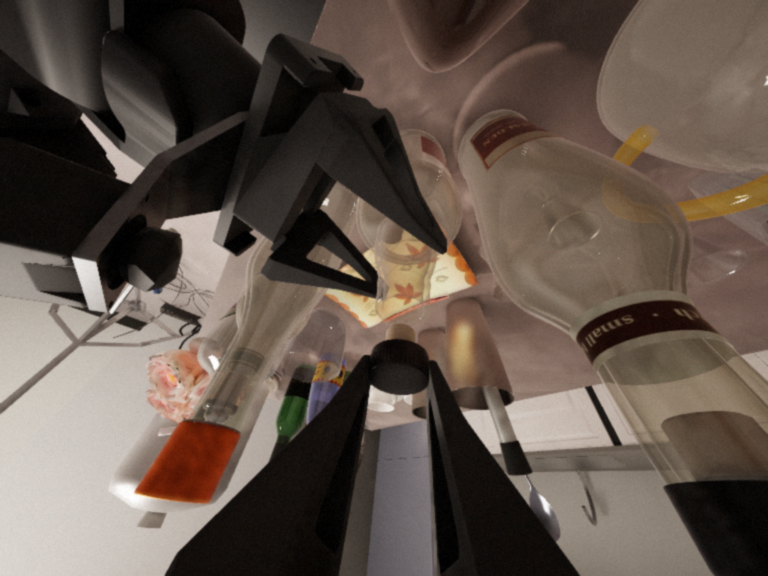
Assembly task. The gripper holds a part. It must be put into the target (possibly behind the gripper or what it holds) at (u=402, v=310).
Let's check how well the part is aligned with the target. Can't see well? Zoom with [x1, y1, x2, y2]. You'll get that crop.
[350, 270, 490, 410]
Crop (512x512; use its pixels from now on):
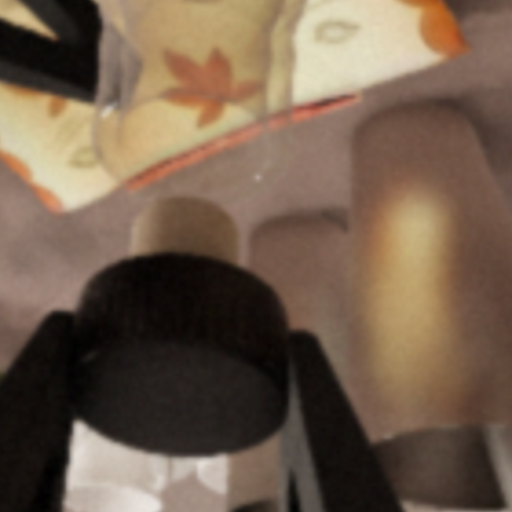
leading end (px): [186, 228]
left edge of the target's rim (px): [113, 144]
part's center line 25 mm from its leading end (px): [176, 387]
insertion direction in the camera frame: [0.10, -0.71, 0.70]
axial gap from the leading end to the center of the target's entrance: 9.2 mm
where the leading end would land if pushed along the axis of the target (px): [189, 178]
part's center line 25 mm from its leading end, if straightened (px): [176, 397]
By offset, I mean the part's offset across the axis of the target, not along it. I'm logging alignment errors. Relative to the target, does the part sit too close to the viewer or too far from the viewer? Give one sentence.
It sits too far from the viewer.
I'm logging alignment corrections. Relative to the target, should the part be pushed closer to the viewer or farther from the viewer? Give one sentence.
It should be pushed closer to the viewer.
